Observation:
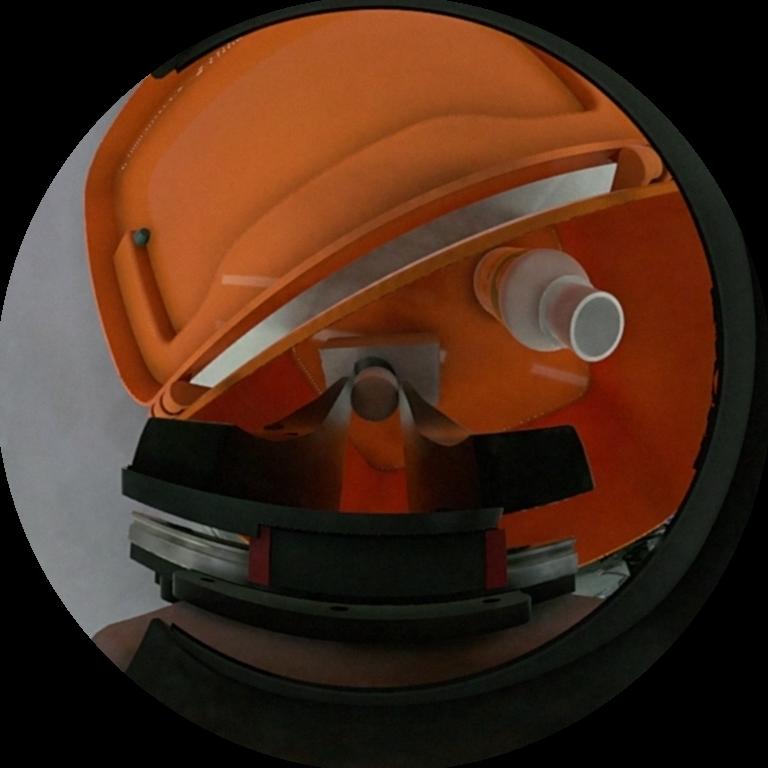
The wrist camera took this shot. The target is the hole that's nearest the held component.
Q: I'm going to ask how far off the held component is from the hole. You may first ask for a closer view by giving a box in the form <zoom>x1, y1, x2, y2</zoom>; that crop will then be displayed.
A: <zoom>330, 330, 440, 440</zoom>
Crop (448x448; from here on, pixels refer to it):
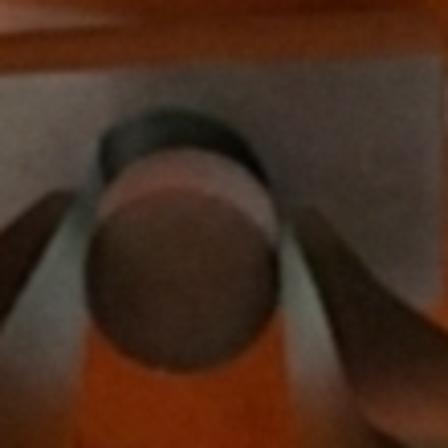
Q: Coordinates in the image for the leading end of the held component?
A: (185, 240)
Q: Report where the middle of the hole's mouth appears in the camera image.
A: (174, 194)
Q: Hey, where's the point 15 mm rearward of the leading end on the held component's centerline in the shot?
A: (181, 273)
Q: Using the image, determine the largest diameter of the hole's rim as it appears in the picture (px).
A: 190 px
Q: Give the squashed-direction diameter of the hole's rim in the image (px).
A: 166 px
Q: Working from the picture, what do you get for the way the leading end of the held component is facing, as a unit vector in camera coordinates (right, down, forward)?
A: [0.01, -0.29, 0.96]
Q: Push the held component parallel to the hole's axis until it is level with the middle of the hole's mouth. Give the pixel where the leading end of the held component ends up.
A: (190, 223)
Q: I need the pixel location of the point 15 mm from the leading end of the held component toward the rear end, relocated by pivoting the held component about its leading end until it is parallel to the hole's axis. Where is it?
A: (171, 292)
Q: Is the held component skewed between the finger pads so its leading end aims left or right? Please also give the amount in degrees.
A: 0°
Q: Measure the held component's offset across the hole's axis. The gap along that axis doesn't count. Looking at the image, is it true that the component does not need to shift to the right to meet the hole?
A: Yes
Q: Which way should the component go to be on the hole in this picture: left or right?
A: left
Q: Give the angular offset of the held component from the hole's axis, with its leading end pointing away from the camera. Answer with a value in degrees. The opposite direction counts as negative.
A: 13
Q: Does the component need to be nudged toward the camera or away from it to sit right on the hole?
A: Toward it
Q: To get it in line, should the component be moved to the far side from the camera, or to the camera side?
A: To the camera side, 4.1 mm.
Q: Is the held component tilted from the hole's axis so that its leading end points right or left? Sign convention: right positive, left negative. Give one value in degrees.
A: -2
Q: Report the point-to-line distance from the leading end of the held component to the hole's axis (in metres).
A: 0.0055 m
